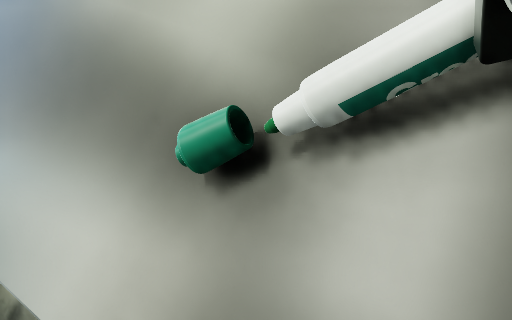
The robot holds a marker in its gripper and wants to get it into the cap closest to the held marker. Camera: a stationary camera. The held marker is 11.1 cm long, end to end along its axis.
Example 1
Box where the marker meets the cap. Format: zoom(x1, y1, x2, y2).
zoom(190, 10, 380, 200)
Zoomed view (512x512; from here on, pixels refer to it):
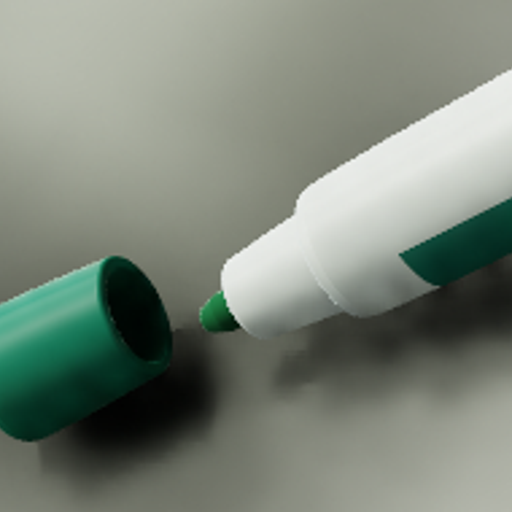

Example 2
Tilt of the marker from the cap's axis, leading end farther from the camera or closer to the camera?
farther

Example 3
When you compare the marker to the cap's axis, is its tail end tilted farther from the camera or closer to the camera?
closer

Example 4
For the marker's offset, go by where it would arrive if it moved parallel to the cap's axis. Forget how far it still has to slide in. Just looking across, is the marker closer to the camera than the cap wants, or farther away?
closer

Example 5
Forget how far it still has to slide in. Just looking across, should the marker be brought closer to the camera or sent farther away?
farther away

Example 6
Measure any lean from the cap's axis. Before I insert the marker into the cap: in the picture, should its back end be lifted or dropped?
Dropped

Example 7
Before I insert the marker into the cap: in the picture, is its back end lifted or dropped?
Lifted
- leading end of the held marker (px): [206, 321]
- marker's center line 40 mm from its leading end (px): [476, 181]
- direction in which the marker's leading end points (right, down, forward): [-0.74, 0.36, 0.57]
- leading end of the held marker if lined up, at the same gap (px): [201, 285]
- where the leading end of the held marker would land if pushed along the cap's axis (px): [141, 350]
